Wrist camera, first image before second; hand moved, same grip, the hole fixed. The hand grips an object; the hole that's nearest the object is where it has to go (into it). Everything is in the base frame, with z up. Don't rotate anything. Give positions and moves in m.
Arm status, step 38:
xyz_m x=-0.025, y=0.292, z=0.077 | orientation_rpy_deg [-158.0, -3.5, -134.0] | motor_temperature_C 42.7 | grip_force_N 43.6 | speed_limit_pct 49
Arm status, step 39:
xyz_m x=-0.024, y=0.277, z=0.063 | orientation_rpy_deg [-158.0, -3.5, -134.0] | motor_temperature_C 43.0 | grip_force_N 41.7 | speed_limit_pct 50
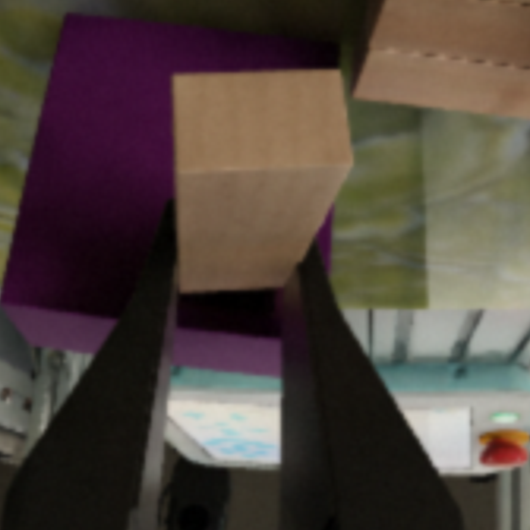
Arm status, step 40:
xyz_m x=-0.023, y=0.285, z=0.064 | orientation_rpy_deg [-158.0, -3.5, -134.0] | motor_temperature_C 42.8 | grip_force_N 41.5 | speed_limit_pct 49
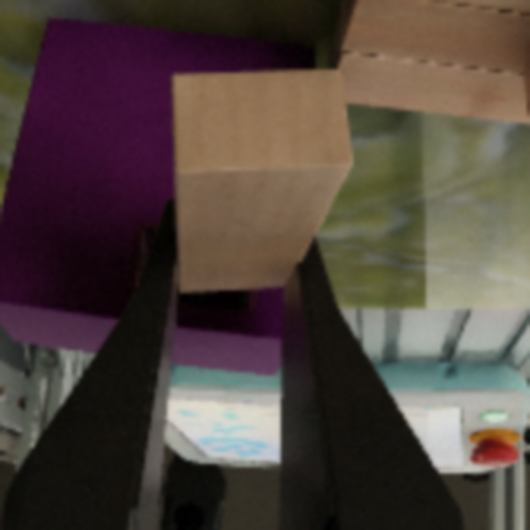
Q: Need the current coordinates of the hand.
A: x=-0.023, y=0.285, z=0.064
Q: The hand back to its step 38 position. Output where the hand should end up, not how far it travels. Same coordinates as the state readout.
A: x=-0.025, y=0.292, z=0.077
